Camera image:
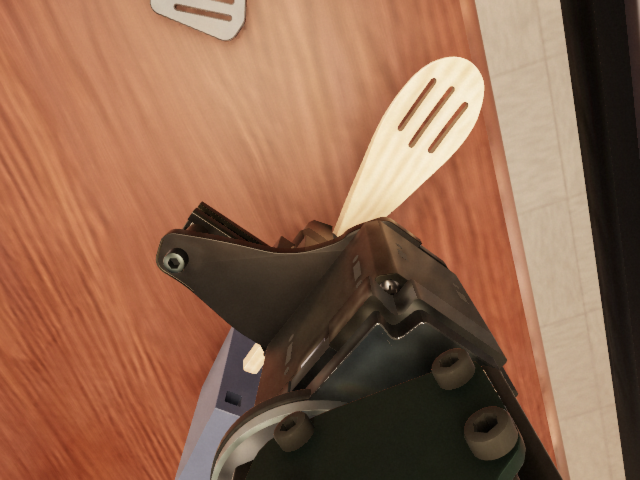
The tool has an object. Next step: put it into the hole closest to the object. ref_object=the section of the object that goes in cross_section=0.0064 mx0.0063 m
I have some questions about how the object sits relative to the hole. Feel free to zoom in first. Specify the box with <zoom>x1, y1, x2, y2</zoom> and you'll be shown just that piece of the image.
<zoom>180, 330, 280, 430</zoom>
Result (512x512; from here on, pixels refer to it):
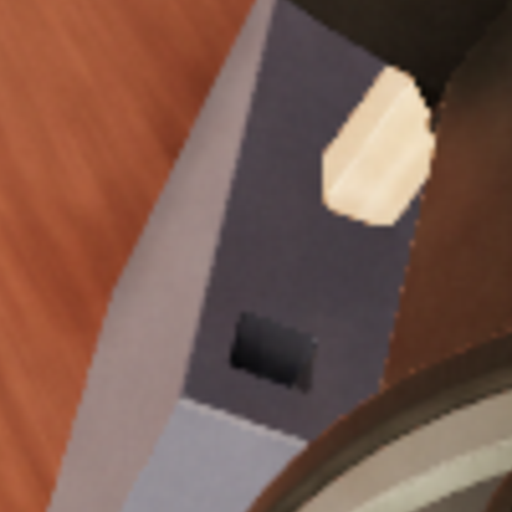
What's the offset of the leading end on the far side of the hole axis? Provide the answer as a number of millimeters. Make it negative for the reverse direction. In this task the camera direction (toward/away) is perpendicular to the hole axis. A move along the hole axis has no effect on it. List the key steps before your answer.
Leading end at (353, 195), hole at (274, 351)
Gap along the axis ≈ 13.5 mm
Pushed straight in, it lands at (288, 321)
Its miss has a component of 33.2 px farther from the camera
Scale that way ≈ 7.74 px/mm
Offset = 33.2 / 7.74 = 4.3 mm
Final answer: 4.3
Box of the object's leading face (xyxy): [319, 158, 387, 233]
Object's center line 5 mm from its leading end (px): (384, 152)
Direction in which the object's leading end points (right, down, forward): [-0.55, 0.78, 0.30]
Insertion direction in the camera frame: [-0.45, 0.85, 0.28]
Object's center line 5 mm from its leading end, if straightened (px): (378, 148)
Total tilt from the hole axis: 7°
